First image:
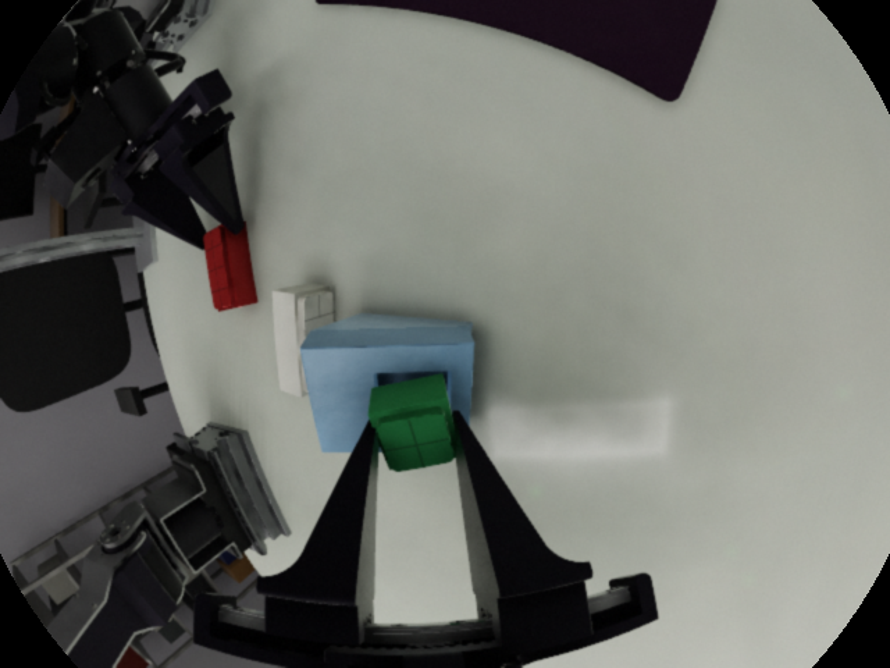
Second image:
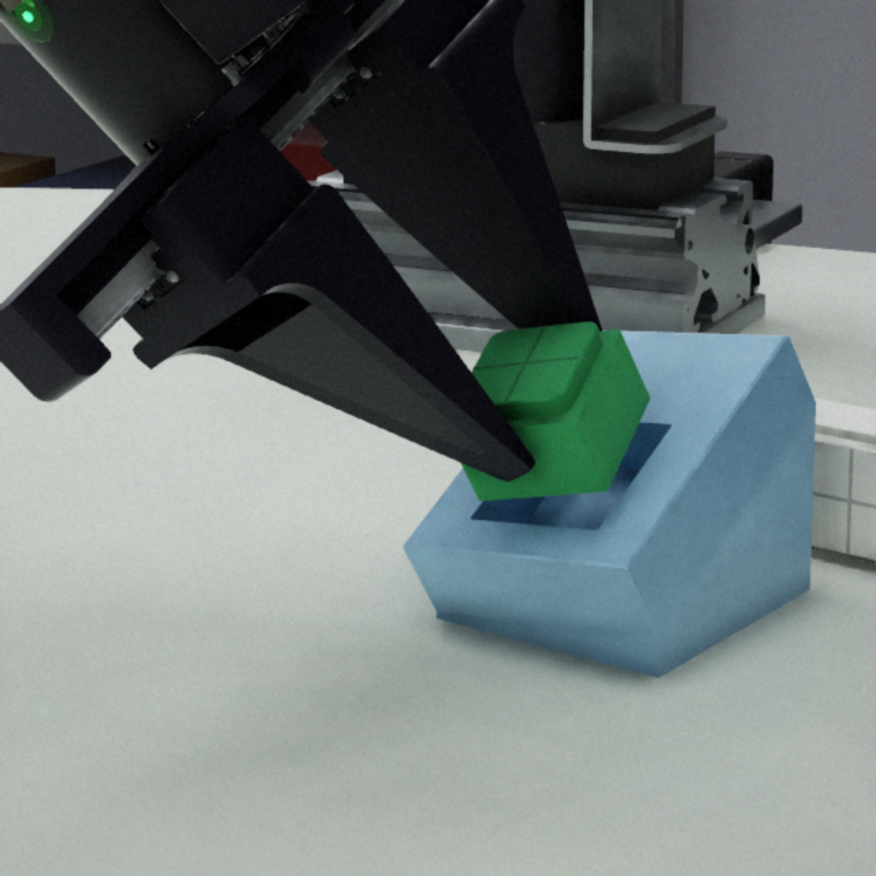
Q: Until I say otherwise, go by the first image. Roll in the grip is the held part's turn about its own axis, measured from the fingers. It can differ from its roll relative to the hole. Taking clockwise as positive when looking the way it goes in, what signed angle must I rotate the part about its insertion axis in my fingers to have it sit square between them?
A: 13°

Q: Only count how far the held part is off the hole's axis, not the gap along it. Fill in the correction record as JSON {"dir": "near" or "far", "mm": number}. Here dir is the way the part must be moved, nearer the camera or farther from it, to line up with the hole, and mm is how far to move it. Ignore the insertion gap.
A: {"dir": "far", "mm": 2}

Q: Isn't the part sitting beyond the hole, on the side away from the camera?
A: No

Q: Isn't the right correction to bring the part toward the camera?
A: No

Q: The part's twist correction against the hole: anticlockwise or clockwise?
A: The twist correction is clockwise.

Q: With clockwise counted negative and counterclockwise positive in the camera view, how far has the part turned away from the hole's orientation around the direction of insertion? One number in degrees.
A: +11°

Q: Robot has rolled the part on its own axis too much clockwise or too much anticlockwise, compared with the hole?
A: anticlockwise
